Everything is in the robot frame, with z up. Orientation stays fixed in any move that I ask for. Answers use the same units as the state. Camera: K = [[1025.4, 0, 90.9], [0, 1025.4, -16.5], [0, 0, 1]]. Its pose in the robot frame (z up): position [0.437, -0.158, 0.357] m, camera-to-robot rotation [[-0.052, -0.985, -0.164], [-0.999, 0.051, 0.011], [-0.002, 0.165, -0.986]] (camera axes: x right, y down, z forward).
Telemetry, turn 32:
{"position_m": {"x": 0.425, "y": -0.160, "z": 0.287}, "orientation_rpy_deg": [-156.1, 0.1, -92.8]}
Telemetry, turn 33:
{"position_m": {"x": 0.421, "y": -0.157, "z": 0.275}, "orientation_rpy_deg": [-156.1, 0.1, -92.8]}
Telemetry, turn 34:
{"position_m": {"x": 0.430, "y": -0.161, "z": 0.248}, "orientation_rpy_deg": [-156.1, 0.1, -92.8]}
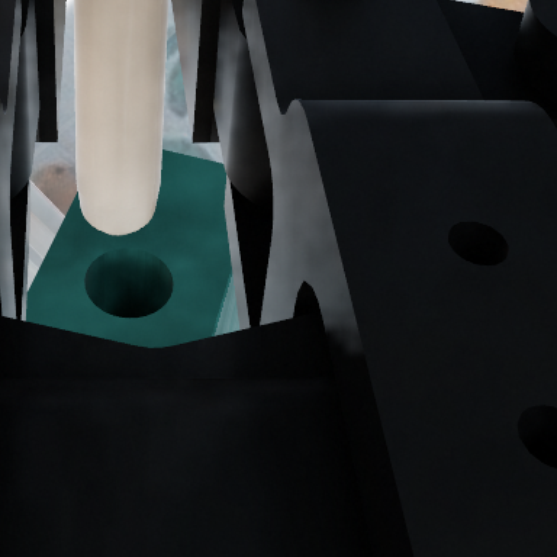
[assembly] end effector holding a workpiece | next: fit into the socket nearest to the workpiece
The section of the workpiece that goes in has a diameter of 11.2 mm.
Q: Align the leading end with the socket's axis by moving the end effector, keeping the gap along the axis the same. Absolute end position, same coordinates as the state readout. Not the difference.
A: {"x": 0.429, "y": -0.163, "z": 0.249}

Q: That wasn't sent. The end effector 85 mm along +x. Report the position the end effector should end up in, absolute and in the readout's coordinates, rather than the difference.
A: {"x": 0.515, "y": -0.161, "z": 0.248}

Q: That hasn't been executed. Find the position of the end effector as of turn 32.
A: {"x": 0.425, "y": -0.160, "z": 0.287}

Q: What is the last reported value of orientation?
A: [-156.1, 0.1, -92.8]
